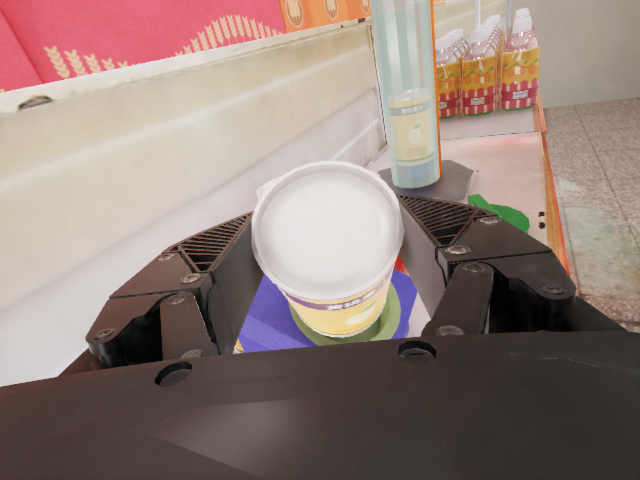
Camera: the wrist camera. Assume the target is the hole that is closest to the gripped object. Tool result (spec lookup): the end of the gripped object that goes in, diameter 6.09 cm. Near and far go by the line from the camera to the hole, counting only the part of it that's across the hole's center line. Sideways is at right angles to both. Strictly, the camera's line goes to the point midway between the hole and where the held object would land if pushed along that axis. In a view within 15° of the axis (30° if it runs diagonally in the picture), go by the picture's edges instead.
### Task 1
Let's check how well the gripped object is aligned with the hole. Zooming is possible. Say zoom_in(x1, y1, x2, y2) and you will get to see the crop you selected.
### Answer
zoom_in(230, 80, 550, 400)
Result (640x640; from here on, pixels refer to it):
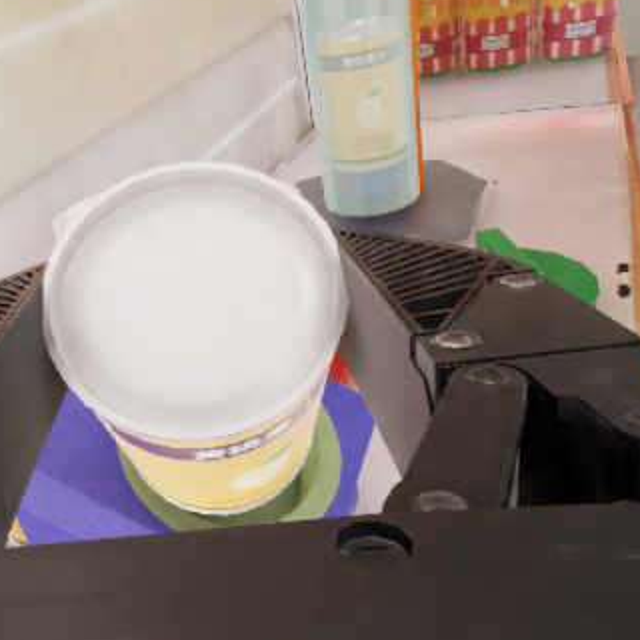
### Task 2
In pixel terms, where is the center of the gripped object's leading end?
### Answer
(217, 417)
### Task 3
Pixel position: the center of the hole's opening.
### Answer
(230, 437)
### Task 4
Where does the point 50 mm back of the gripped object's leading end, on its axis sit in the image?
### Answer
(206, 363)
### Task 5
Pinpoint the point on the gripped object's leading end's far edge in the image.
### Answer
(248, 334)
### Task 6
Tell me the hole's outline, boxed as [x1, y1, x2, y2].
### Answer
[139, 362, 319, 526]
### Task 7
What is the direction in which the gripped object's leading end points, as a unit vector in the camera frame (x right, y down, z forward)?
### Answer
[0.11, 0.41, 0.91]
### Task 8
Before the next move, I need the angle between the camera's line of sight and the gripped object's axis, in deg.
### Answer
16 degrees
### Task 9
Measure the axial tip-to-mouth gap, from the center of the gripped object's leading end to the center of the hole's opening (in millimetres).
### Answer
20 mm
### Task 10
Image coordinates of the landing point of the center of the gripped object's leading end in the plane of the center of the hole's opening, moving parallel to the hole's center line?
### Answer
(205, 447)
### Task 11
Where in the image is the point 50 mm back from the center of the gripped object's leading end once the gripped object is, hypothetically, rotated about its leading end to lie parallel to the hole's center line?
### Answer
(256, 320)
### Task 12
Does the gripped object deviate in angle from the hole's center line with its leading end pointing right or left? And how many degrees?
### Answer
Right, 8 degrees
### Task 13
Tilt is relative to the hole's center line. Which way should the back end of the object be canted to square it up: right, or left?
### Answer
It should be canted right.
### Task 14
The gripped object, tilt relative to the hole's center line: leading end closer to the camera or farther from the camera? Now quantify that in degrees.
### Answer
Farther, 20 degrees
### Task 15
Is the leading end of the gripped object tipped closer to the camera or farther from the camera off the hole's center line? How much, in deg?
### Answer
Farther, 20 degrees
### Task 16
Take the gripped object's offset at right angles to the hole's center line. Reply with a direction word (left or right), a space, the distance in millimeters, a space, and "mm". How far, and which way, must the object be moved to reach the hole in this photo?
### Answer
right 7 mm
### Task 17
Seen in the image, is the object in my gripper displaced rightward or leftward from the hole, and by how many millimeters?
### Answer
Leftward, 7 mm
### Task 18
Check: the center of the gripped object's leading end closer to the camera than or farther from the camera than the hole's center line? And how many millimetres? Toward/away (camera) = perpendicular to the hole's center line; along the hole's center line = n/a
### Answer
Closer, 8 mm
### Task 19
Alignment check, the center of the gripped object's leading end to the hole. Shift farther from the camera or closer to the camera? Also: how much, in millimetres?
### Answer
Farther, 8 mm
